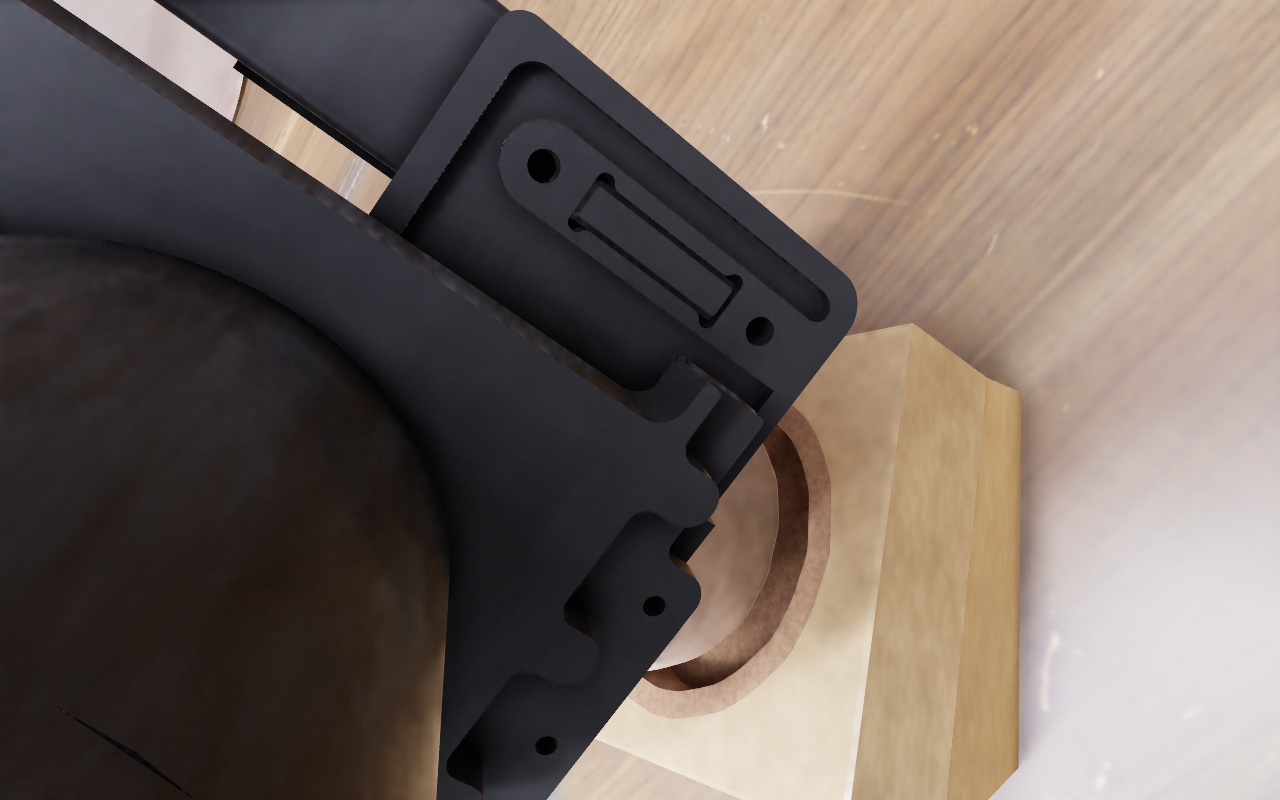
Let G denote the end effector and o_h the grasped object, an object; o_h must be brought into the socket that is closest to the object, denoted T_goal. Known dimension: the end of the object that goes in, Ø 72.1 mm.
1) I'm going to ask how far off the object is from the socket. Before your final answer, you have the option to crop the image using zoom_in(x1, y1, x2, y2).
zoom_in(420, 250, 930, 760)
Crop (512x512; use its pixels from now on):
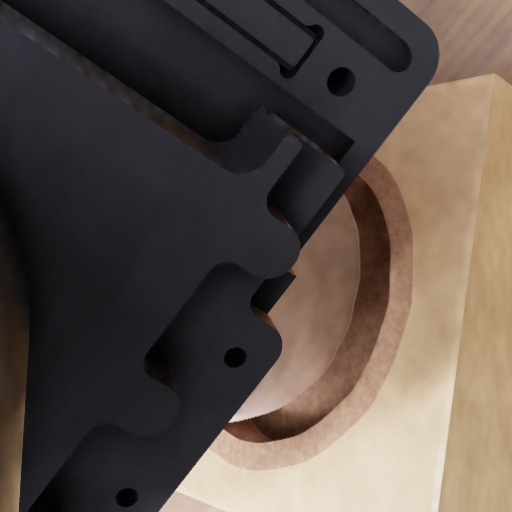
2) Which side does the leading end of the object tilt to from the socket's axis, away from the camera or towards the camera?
Away
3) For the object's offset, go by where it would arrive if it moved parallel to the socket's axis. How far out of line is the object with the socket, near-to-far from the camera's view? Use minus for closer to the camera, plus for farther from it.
+4 mm
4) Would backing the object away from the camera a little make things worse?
Yes
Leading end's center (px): [231, 272]
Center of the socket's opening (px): [275, 290]
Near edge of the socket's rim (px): [382, 329]
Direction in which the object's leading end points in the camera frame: [0.55, 0.29, 0.79]
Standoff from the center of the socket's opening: 12 mm
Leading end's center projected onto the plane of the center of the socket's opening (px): [266, 285]
